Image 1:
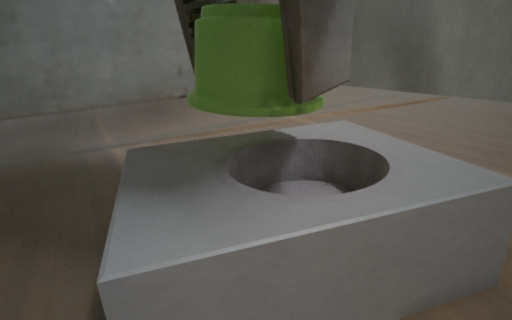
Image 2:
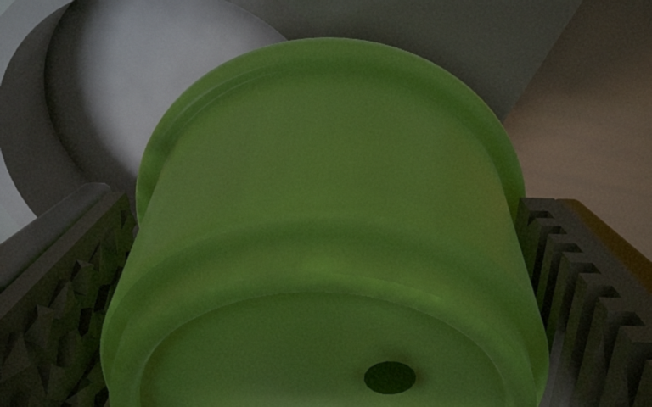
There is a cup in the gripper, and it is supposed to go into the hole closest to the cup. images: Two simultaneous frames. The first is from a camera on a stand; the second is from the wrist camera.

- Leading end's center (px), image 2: (329, 219)
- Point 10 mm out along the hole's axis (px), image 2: (161, 192)
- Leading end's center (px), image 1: (255, 101)
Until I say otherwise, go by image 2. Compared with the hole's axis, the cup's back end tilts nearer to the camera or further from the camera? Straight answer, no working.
Further
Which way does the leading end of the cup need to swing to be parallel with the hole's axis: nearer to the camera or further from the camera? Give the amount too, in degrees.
2.9 deg further
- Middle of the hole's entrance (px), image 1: (304, 160)
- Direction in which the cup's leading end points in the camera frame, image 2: [0.03, -0.57, 0.82]
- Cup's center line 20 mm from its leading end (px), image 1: (256, 44)
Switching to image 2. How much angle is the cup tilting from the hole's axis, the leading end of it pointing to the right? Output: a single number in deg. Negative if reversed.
3.5
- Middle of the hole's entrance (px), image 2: (174, 159)
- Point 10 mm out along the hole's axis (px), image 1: (304, 132)
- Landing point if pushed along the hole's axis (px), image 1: (258, 147)
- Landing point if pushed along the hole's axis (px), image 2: (324, 156)
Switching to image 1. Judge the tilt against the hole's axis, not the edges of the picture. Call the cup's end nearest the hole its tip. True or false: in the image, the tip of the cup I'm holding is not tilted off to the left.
False
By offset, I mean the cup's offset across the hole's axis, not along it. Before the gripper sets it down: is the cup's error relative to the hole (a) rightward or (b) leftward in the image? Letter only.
b
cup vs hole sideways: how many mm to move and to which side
16.8 mm, right
